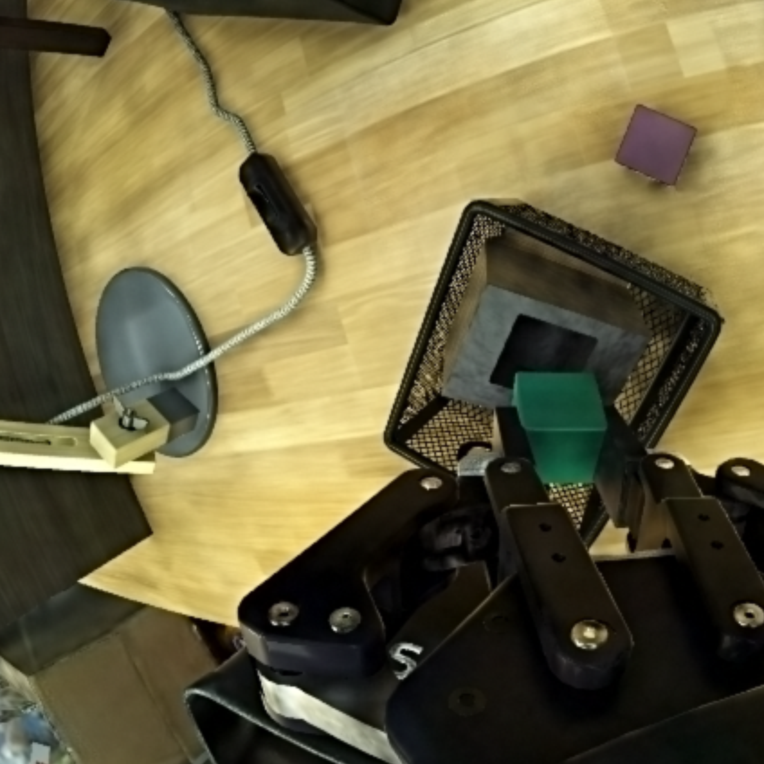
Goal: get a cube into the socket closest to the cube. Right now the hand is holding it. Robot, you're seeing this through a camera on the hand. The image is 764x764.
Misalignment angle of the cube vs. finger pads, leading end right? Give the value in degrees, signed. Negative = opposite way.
0.4

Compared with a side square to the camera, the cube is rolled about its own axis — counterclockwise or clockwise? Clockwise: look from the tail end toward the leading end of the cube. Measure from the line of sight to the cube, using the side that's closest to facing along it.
clockwise

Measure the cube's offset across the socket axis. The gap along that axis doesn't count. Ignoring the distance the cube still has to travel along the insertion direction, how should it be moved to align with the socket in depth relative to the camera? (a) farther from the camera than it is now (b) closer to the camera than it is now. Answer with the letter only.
b

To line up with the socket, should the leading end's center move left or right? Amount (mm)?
left, 0.2 mm

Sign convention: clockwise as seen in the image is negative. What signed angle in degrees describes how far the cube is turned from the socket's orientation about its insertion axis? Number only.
17.0

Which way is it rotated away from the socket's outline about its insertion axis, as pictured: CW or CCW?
CCW

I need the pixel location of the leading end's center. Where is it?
[550, 400]

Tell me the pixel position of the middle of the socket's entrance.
[542, 361]

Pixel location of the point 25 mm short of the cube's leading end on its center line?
[560, 457]

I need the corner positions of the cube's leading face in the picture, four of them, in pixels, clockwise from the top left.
[515, 370], [594, 371], [581, 426], [508, 426]

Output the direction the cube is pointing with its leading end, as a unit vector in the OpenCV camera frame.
[-0.01, -0.61, 0.79]

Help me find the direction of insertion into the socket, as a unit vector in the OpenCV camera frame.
[0.01, -0.53, 0.85]

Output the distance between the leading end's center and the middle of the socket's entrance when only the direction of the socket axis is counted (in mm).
2.1 mm

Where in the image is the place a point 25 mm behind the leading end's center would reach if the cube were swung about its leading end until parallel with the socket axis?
[559, 452]

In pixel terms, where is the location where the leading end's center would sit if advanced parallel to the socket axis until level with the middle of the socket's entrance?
[549, 396]

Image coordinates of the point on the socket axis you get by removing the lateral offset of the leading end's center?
[543, 364]
